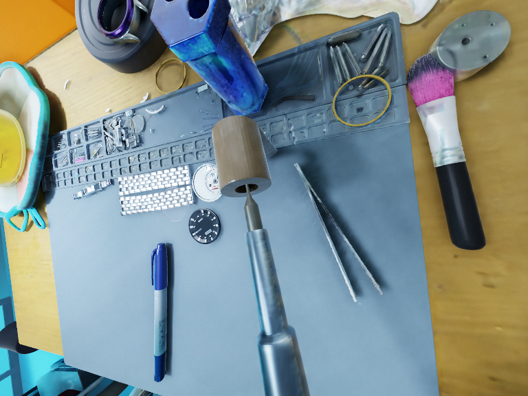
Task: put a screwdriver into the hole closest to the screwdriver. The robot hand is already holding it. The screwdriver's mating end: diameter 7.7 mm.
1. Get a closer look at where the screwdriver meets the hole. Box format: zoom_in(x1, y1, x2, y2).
zoom_in(170, 120, 320, 270)
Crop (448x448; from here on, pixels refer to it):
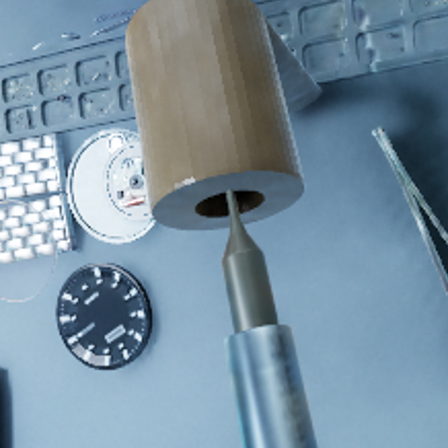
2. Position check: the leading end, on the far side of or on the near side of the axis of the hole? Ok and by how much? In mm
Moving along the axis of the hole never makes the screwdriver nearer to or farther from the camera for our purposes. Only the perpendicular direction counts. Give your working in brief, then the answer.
Leading end at (229, 191), hole at (230, 204)
Gap along the axis ≈ 1.7 mm
Pushed straight in, it lands at (227, 178)
Its miss has a component of 25.7 px to the near side
Scale that way ≈ 2.69 px/mm
Offset = 25.7 / 2.69 = 9.6 mm
So: Near side, 9.6 mm
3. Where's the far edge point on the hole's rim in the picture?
(232, 215)
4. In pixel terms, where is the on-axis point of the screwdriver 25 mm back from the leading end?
(269, 395)
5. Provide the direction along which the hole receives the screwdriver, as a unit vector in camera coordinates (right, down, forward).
[-0.21, -0.94, 0.27]
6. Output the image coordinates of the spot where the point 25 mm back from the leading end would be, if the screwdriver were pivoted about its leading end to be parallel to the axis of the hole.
(270, 394)
